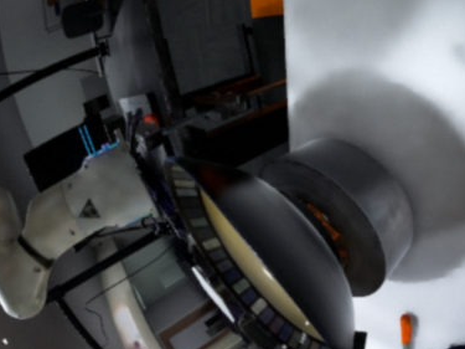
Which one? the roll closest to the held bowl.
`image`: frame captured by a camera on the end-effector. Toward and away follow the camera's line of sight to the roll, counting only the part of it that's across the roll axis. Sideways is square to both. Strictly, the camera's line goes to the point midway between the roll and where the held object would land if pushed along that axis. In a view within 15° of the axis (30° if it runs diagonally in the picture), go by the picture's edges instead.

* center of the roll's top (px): (311, 237)
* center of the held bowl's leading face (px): (296, 238)
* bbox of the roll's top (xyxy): [257, 160, 385, 297]
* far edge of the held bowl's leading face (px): (281, 251)
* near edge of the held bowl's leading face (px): (319, 217)
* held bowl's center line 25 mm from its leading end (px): (273, 256)
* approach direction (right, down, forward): [0.70, -0.41, 0.58]
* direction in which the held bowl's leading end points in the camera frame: [0.71, -0.42, 0.56]
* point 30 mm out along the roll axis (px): (286, 257)
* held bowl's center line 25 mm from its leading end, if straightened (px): (273, 256)
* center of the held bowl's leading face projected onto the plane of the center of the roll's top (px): (309, 227)
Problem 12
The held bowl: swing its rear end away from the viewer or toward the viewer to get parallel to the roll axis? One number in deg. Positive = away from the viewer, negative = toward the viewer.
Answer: -1.4
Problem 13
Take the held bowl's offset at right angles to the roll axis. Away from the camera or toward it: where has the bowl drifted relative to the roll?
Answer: Toward it
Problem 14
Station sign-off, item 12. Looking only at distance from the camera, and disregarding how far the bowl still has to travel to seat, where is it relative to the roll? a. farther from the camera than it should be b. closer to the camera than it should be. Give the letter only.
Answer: b
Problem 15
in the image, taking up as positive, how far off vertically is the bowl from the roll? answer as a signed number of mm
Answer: +7 mm
